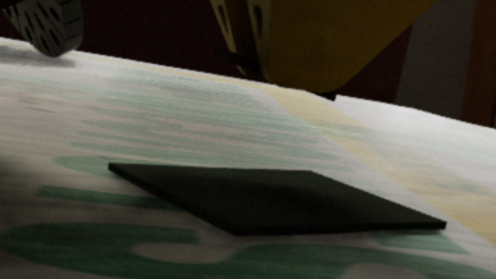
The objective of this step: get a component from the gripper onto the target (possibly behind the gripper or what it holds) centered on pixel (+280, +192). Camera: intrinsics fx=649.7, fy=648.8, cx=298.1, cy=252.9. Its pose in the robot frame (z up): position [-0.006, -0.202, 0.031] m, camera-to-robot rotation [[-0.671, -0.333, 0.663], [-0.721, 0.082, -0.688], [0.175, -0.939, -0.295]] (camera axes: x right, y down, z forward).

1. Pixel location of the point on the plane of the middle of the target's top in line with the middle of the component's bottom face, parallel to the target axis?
(254, 189)

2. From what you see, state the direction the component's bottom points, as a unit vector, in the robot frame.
[0.10, 0.15, -0.98]

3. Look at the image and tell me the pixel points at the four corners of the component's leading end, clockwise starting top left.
(210, 54), (309, 91), (336, 102), (229, 62)

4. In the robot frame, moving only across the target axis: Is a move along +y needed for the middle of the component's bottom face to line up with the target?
no

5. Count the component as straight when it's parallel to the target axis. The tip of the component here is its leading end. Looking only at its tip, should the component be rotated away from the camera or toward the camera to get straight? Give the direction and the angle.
Away from the camera, 2°

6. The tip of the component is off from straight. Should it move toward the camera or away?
away

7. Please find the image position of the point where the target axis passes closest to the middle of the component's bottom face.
(299, 82)

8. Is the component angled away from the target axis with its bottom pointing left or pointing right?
left

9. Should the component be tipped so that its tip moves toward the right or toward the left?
Its tip should move toward the right.

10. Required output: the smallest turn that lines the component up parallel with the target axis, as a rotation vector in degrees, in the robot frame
[-9, 6, 0]

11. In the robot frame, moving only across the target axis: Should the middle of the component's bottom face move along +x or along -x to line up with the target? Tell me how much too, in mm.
2.5 mm -x

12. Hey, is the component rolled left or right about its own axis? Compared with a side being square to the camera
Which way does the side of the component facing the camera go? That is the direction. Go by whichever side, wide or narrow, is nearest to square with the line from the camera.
right

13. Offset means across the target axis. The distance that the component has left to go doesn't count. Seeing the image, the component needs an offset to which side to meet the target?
The right

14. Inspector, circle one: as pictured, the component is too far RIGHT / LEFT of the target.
Left

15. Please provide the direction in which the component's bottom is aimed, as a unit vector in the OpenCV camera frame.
[-0.35, 0.90, 0.25]

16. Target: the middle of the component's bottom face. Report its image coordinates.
(272, 78)

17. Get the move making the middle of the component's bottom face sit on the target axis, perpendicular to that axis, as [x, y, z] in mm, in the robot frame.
[-2.5, -5.2, 0.0]
